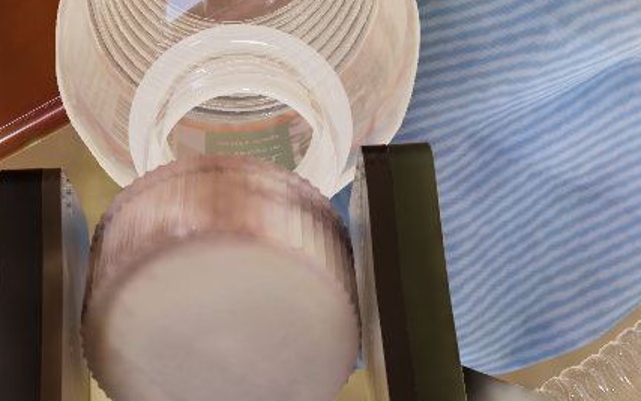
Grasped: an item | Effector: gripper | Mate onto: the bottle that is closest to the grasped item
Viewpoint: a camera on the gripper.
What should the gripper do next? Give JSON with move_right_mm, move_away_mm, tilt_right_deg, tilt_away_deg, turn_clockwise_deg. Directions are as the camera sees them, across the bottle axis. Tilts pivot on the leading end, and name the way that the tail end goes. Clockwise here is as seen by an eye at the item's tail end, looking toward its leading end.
{"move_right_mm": 2.9, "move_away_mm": -2.7, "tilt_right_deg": 1, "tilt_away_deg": -8, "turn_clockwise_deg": 0}

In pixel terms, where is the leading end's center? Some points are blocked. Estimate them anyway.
[220, 263]

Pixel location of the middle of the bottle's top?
[241, 171]

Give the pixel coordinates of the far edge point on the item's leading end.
[224, 364]

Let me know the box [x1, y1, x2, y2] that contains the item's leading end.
[90, 150, 352, 363]

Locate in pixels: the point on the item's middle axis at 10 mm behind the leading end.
[219, 317]

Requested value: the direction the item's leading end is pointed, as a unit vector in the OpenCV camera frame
[0.06, -0.53, 0.85]

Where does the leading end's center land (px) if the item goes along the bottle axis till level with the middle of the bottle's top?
[219, 190]

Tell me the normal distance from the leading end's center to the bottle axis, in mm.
4.0
